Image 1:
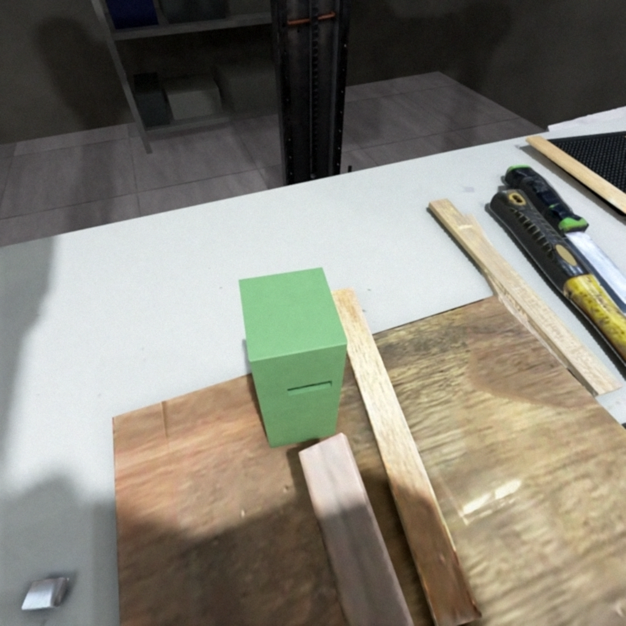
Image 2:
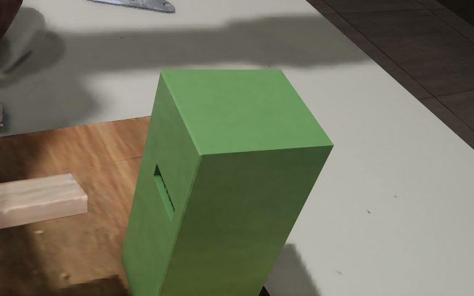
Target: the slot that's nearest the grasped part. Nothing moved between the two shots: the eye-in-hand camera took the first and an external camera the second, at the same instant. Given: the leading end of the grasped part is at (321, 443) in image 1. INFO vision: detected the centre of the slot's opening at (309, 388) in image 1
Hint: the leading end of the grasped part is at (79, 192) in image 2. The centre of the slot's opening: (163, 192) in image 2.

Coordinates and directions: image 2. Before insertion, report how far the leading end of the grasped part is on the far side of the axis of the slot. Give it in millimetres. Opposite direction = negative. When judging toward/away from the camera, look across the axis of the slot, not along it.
-1.6
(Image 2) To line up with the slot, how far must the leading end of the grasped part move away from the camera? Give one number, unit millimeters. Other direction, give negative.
1.6
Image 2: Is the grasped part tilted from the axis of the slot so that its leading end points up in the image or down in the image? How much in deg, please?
up, 4 degrees
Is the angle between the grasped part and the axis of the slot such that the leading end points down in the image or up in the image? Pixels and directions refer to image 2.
up
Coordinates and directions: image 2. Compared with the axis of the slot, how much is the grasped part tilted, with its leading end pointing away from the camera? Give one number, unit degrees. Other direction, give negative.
2
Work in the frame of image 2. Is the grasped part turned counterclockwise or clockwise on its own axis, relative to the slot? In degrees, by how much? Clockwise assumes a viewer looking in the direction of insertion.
counterclockwise, 25 degrees
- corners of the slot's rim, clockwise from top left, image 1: (287, 389), (332, 380), (331, 387), (287, 395)
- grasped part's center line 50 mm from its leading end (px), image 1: (370, 597)
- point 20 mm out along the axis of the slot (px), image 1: (320, 431)
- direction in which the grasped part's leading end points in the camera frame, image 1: [-0.29, -0.76, 0.59]
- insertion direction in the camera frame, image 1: [-0.22, -0.76, 0.62]
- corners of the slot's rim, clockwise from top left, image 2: (156, 162), (174, 209), (171, 223), (153, 176)
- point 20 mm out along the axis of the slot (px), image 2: (100, 198)
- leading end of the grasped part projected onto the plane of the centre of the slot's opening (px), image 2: (164, 184)
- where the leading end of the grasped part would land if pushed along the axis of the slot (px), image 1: (308, 385)
